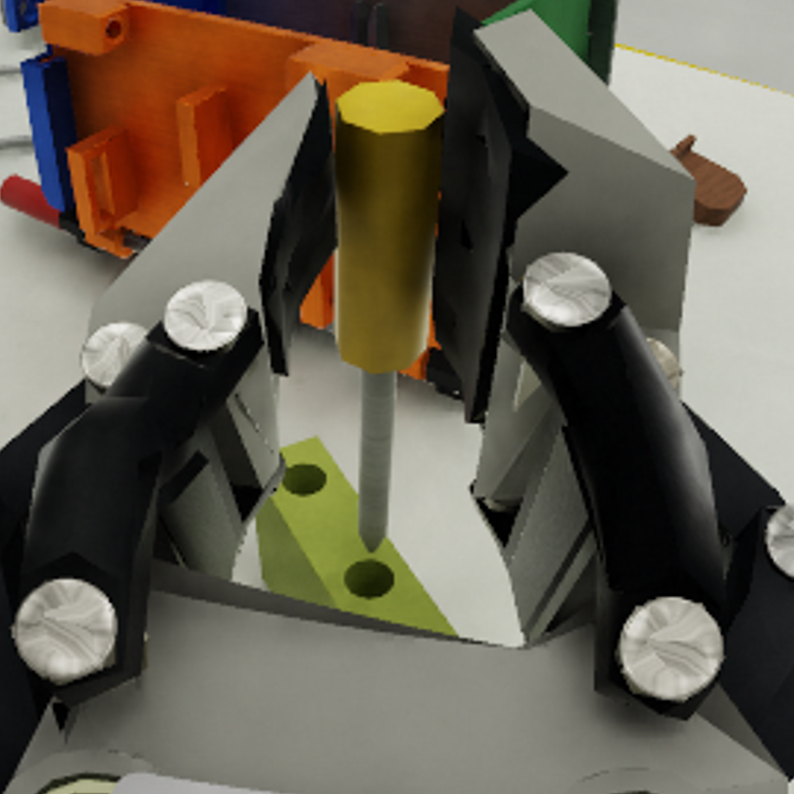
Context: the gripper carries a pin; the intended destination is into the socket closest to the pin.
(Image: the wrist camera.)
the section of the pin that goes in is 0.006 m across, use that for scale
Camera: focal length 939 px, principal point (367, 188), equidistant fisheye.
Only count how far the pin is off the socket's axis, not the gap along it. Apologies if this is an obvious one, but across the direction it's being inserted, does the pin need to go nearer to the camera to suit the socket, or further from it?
nearer
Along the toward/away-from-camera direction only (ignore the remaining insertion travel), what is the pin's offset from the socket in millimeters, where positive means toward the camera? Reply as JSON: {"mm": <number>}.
{"mm": -6.7}
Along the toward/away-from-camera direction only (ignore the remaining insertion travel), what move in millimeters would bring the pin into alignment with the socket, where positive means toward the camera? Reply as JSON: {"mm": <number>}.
{"mm": 6.7}
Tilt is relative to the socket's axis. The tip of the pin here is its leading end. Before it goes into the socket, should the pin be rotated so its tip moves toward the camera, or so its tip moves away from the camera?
It should be rotated so its tip moves toward the camera.
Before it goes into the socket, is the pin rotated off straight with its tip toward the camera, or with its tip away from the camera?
It's rotated with its tip away from the camera.
